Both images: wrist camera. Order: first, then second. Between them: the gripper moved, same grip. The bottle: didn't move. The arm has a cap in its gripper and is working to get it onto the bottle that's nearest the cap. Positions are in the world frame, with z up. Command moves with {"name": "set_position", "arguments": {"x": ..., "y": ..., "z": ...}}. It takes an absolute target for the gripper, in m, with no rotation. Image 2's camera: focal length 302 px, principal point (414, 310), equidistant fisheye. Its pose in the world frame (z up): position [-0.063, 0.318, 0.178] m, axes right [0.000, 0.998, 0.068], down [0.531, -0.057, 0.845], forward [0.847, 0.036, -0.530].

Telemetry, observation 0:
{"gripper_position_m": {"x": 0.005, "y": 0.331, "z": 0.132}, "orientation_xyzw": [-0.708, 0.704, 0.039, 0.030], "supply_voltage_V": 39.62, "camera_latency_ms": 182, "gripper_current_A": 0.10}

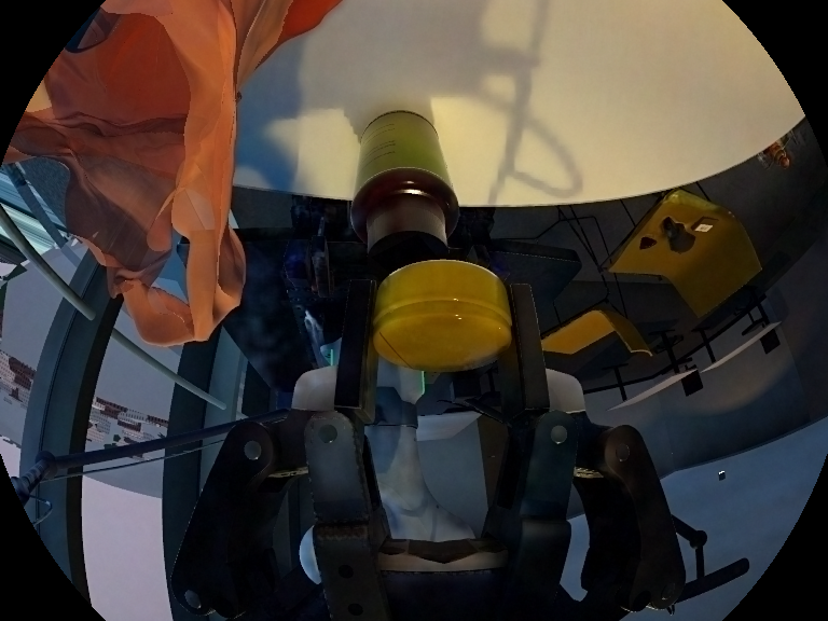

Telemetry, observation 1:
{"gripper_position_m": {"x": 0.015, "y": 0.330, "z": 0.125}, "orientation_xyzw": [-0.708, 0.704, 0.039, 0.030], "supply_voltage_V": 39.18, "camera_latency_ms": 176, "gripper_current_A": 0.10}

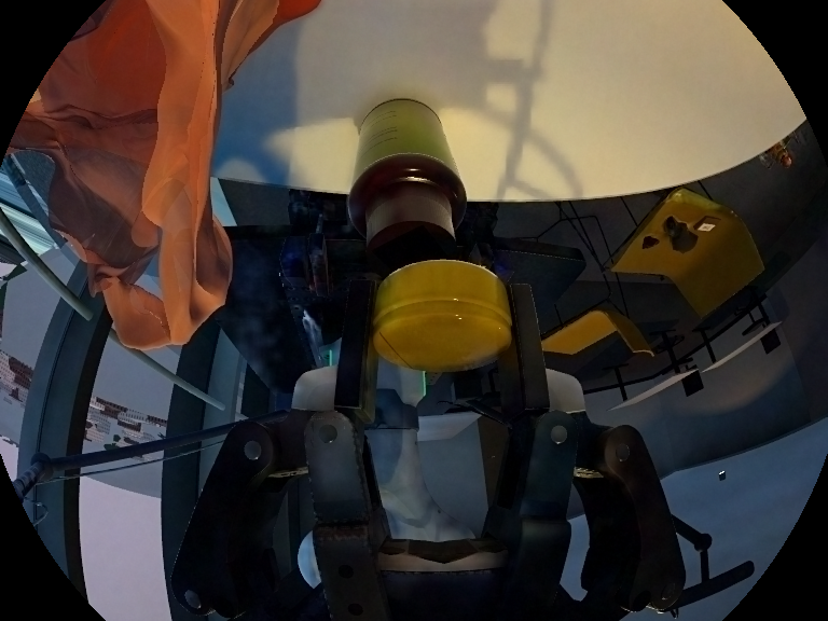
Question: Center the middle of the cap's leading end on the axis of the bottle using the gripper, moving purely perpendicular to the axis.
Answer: {"name": "set_position", "arguments": {"x": 0.018, "y": 0.322, "z": 0.125}}
